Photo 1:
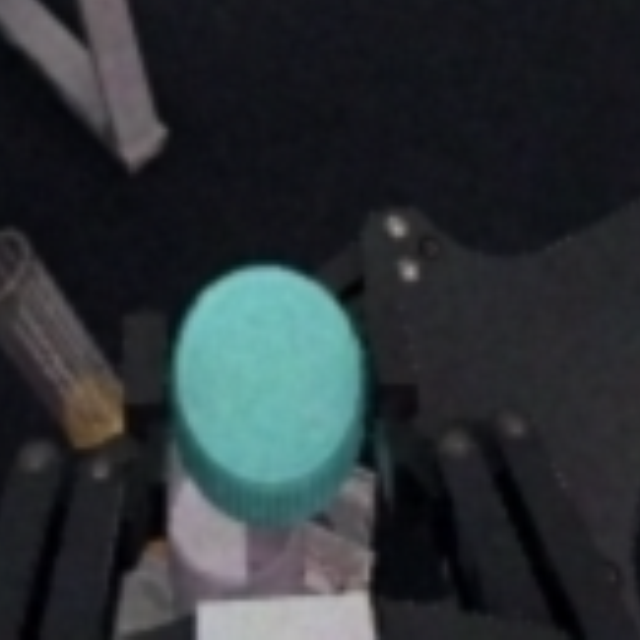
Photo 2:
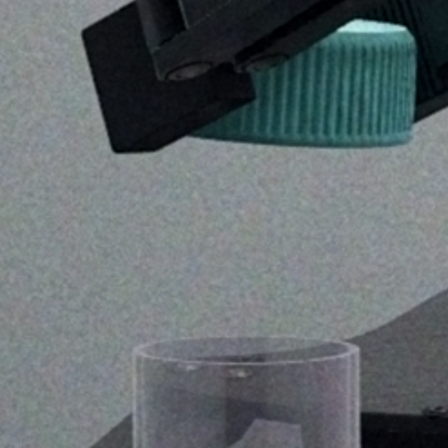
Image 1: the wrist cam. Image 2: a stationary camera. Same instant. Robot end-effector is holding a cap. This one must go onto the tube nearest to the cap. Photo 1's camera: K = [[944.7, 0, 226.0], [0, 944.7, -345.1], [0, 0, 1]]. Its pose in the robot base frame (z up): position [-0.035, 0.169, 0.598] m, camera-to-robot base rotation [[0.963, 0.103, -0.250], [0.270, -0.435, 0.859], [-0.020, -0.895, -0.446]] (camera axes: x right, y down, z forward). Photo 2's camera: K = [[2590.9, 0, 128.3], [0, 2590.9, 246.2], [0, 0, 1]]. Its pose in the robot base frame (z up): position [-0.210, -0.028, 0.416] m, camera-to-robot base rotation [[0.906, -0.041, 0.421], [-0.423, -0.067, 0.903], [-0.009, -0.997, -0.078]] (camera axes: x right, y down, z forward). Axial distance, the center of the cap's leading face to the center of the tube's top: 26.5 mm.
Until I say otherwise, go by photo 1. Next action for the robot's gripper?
Tilt the cap's upper end 6° away from the camera, pivoting on its bottom. Move the cap 0.0064 m left and 0.0013 m towards the camera. Then guide it straight on.
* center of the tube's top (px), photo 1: [233, 486]
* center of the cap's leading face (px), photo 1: [266, 401]
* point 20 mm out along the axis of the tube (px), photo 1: [231, 430]
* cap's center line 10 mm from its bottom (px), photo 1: [267, 376]
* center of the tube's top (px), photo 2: [245, 348]
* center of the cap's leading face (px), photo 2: [274, 131]
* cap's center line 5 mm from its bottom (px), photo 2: [277, 91]
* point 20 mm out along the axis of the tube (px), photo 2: [244, 186]
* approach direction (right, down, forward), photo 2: [0.01, 1.00, 0.08]
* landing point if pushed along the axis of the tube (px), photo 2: [275, 343]
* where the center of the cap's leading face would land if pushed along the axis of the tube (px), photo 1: [266, 477]
